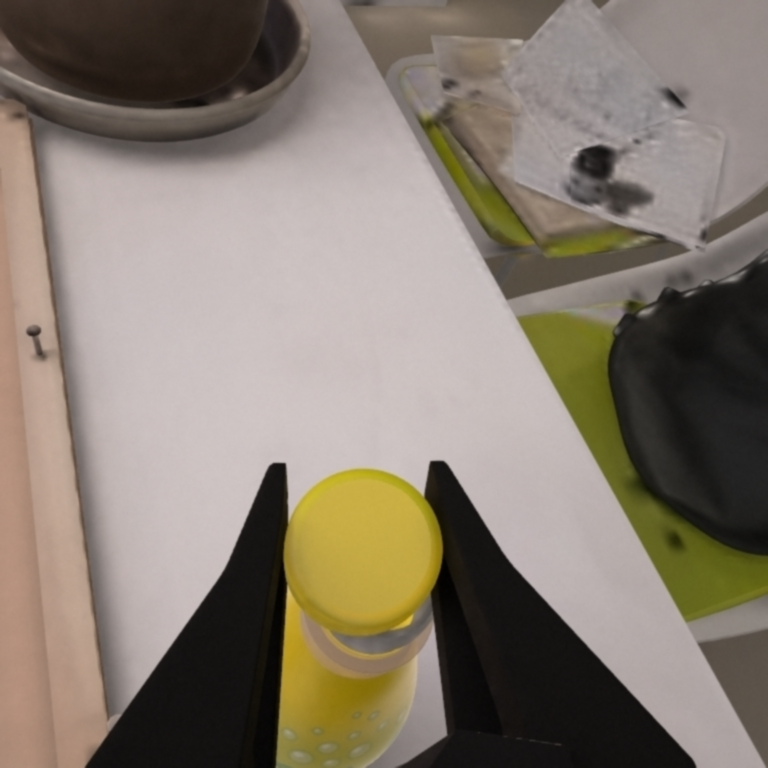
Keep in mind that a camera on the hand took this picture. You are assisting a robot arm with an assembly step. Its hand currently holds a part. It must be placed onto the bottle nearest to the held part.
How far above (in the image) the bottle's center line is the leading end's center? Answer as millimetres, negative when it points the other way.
0
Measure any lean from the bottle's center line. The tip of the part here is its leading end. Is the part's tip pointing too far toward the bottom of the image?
No
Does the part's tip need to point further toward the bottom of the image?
Yes
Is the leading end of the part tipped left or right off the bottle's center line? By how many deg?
right, 8 degrees
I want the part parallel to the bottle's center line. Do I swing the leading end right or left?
left
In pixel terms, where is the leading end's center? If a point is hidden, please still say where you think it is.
(359, 556)
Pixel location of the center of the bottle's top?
(384, 580)
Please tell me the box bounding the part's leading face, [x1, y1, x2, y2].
[284, 483, 433, 635]
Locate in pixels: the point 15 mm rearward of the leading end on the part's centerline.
(364, 546)
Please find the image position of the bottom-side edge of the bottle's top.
(385, 639)
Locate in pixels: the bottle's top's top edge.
(384, 526)
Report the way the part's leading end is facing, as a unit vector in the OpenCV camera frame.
[-0.09, 0.35, 0.93]
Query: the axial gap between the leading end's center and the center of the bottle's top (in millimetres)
12 mm
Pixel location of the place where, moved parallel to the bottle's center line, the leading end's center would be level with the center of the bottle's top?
(348, 576)
